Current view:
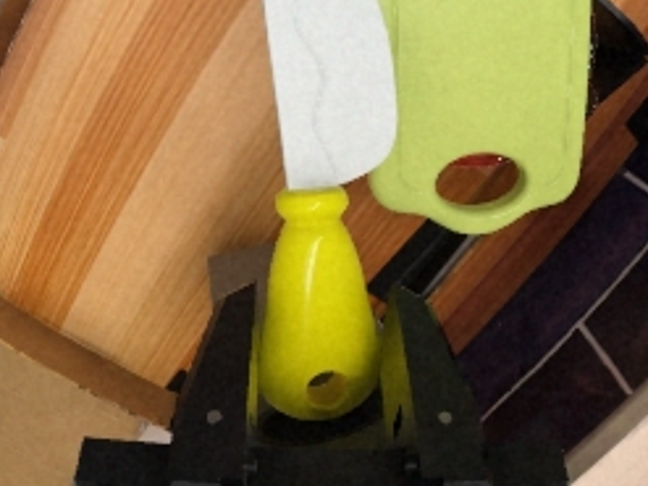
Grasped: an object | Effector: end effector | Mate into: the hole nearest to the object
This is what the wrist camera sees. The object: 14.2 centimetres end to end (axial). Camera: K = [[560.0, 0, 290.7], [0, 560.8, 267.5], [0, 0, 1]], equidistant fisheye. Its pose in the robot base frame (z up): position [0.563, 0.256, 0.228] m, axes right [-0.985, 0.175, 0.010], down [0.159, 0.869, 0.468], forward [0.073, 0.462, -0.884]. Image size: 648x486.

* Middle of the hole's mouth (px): (321, 415)
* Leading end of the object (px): (321, 415)
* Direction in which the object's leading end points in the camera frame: [0.05, 0.96, 0.28]
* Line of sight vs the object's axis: 58 degrees
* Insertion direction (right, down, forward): [0.15, 0.87, 0.46]
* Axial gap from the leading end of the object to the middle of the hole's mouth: 2 mm
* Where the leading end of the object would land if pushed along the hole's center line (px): (322, 419)
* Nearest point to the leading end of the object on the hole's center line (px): (320, 411)
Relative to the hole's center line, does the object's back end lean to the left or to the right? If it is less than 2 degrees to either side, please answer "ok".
Right
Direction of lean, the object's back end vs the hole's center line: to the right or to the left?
Right
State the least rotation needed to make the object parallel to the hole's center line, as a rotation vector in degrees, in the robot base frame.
[-11, 0, 6]
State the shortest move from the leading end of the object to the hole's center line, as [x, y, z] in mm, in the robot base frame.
[0.2, 0.0, -1.7]
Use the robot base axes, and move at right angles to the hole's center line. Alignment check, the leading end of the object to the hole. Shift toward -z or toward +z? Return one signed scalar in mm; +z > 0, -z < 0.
-2
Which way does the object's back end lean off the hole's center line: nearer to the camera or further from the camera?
Further
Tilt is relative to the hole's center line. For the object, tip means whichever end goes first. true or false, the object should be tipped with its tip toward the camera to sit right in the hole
false
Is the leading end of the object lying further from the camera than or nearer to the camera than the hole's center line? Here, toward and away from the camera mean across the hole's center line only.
Nearer
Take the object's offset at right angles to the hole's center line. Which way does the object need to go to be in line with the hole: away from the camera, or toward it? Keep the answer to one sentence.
It needs to go away from the camera.
